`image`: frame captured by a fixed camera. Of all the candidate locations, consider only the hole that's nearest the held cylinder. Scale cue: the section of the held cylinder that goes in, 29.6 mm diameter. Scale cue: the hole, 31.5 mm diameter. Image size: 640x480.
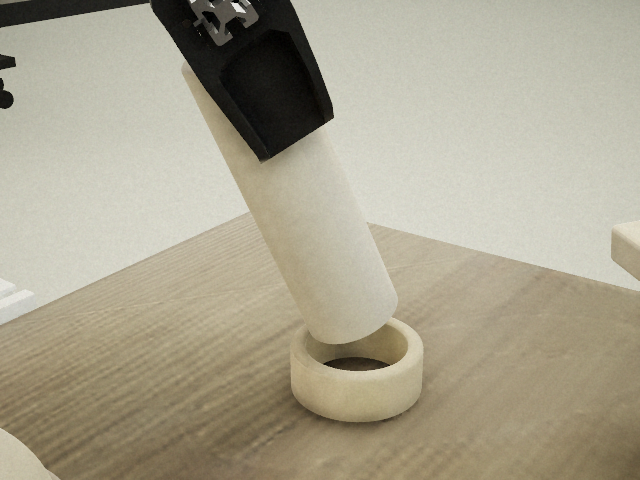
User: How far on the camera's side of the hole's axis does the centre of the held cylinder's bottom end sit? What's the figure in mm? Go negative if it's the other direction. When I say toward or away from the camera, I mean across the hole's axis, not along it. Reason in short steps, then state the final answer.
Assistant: Leading end at (352, 312), hole at (356, 341)
Gap along the axis ≈ 8.6 mm
Pushed straight in, it lands at (352, 336)
Its miss has a component of 4.8 px farther from the camera
Scale that way ≈ 1.62 px/mm
Offset = 4.8 / 1.62 = 3.0 mm
Answer: -3.0
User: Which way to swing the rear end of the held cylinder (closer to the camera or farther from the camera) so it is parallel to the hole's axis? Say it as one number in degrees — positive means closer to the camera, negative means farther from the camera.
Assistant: -7
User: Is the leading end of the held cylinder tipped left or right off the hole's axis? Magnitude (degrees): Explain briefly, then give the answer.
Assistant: Leading end at (352, 312)
50 mm back along its center line: (292, 177)
If it were straight, that would be at (355, 159)
The difference has a component of 61.6 px left
At about 3.5 px/mm, that's 61.6 / 3.5 = 17.6 mm
Its rear end leans asin(17.6 / 50) = 21° that way, so its leading end points right
Answer: 21° right
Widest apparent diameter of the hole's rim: 104 px
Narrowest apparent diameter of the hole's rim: 53 px
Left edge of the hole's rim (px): (304, 340)
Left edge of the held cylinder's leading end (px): (308, 325)
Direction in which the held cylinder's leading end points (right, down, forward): [0.36, 0.81, 0.47]
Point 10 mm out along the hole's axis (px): (357, 313)
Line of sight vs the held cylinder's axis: 57°
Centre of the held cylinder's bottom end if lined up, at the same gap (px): (357, 317)
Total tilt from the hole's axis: 22°
